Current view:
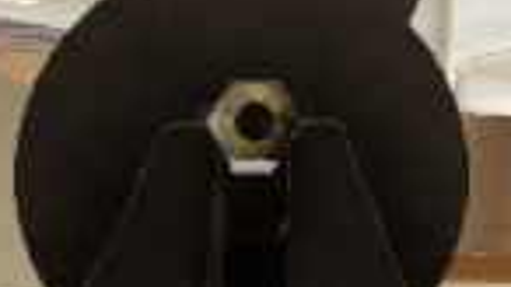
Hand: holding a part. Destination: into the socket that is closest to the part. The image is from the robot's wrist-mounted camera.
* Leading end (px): (251, 140)
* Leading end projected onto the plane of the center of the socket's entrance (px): (250, 144)
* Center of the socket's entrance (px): (245, 173)
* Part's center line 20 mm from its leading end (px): (254, 124)
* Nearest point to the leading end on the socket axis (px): (246, 170)

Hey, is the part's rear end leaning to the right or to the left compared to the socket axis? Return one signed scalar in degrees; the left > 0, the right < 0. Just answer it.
0
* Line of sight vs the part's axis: 3°

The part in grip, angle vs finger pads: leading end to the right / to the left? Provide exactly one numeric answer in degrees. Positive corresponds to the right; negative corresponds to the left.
-4

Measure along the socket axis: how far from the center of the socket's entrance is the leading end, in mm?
Can't tell exactly when looking along the axis: about 0 to 8 mm. A look from the side would help.

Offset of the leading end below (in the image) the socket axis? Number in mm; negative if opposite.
-2.6

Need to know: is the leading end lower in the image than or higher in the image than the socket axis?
Higher
